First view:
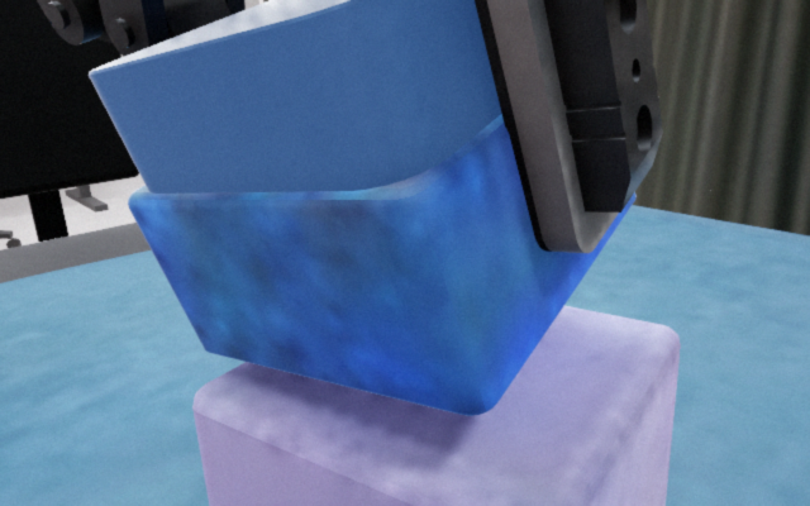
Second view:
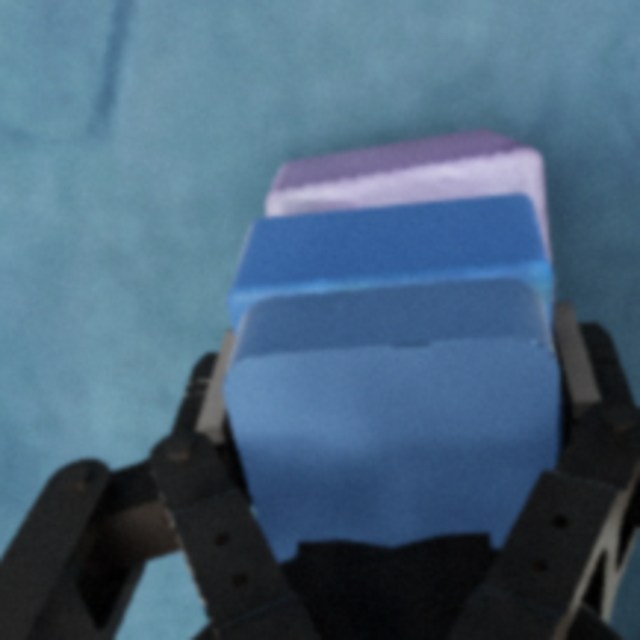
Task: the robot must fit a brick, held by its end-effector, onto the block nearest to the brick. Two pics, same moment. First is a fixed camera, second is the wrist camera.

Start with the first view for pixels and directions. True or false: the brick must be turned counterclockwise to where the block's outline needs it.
True
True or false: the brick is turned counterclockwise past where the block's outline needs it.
False
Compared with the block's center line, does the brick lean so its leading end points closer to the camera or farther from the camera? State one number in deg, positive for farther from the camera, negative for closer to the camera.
9
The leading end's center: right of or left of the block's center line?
left
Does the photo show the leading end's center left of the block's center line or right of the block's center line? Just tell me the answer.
left
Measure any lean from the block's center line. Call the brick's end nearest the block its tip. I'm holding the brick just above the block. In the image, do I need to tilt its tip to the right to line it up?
No
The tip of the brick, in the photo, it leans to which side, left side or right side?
right
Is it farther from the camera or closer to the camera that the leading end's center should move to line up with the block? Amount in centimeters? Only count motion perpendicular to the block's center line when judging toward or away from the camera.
closer, 0.43 cm
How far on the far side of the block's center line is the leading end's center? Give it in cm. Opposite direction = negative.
0.43
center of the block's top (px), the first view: x=449, y=353
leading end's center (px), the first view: x=421, y=271
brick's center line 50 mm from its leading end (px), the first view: x=332, y=4
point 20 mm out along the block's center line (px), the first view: x=447, y=254
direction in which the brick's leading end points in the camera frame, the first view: [0.29, 0.85, 0.44]
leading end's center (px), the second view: x=401, y=325
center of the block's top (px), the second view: x=421, y=308
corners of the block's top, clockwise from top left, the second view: x=266, y=197, x=541, y=151, x=561, y=407, x=315, y=447
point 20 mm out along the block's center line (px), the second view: x=430, y=331
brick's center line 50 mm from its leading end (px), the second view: x=399, y=467
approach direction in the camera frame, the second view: [-0.03, -0.35, 0.94]
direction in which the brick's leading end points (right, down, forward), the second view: [0.05, -0.59, 0.80]
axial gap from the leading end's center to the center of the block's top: 1.53 cm
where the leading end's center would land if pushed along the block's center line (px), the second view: x=396, y=308
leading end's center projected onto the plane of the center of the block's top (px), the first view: x=424, y=344
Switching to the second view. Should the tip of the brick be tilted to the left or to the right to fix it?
The tip should be tilted to the left.
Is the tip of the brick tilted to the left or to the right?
The tip is tilted to the right.
